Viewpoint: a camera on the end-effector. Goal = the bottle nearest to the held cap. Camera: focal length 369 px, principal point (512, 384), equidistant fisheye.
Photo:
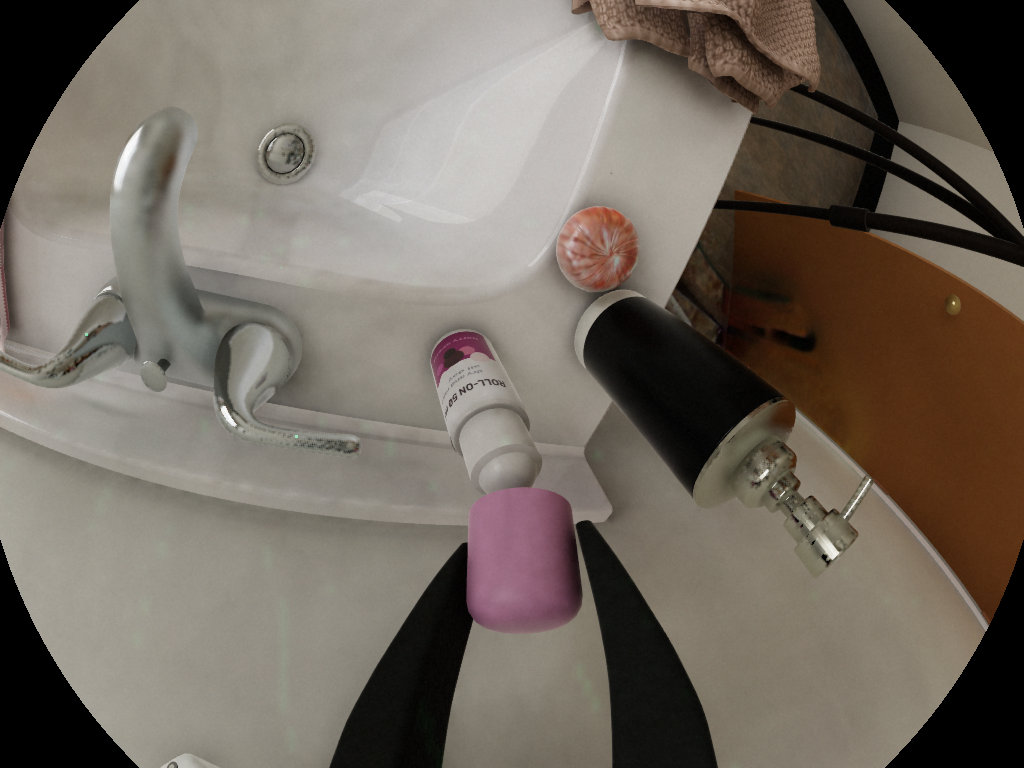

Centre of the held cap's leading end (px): (520, 515)
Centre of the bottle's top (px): (515, 492)
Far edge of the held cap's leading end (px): (530, 537)
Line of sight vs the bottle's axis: 53°
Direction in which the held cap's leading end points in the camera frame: [-0.03, -0.64, 0.77]
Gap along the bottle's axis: 12 mm
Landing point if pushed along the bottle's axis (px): (510, 489)
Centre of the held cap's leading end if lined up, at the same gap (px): (526, 517)

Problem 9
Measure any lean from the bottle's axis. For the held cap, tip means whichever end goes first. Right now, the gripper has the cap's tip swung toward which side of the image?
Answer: Right

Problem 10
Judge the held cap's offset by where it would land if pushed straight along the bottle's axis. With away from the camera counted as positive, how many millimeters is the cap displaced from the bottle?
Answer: -3 mm

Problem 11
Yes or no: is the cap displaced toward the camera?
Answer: Yes

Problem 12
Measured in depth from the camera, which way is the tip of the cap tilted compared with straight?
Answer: Toward the camera
